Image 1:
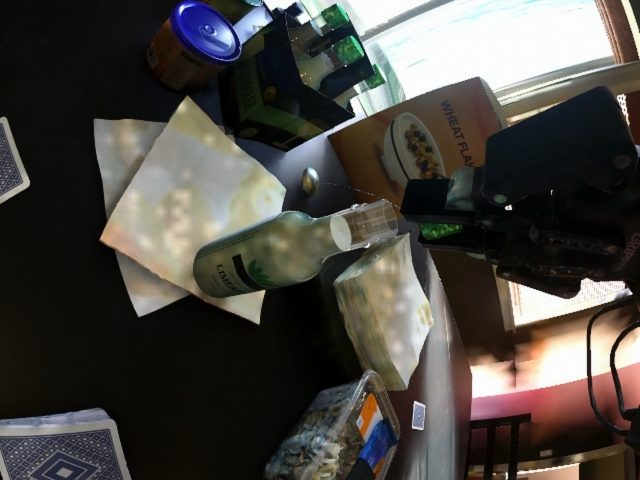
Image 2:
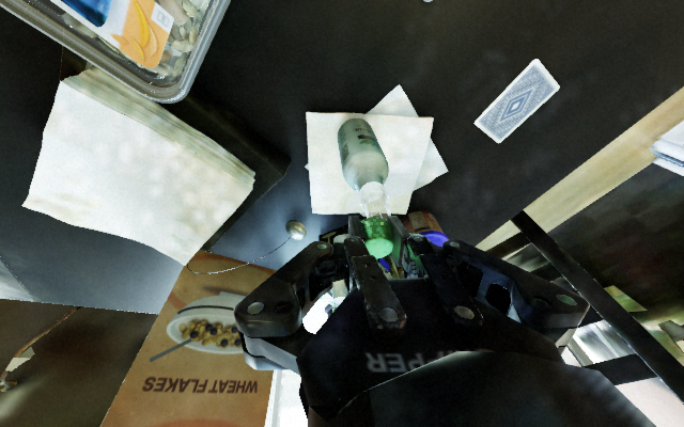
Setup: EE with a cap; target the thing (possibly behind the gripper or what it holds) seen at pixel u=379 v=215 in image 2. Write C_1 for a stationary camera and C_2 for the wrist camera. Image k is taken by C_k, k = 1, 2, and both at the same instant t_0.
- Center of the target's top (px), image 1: [390, 216]
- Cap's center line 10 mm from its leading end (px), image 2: [374, 238]
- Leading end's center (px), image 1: [422, 217]
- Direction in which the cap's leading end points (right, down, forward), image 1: [-0.81, 0.23, 0.54]
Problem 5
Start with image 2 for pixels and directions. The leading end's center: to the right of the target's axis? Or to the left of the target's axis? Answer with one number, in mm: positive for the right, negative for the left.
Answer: -8
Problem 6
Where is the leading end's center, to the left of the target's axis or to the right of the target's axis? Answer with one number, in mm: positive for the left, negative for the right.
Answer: 8
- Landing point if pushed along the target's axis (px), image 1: [396, 225]
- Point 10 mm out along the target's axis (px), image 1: [407, 211]
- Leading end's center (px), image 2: [372, 228]
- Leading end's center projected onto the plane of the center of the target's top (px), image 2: [368, 215]
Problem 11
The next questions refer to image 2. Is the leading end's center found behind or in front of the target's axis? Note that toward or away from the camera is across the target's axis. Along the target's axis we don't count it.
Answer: In front
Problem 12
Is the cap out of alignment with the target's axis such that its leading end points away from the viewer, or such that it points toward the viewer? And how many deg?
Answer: Away, 1°
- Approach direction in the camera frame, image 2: [-0.08, -0.67, 0.74]
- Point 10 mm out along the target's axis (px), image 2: [381, 223]
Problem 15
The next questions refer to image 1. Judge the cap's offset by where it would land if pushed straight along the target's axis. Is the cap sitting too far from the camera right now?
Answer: Yes
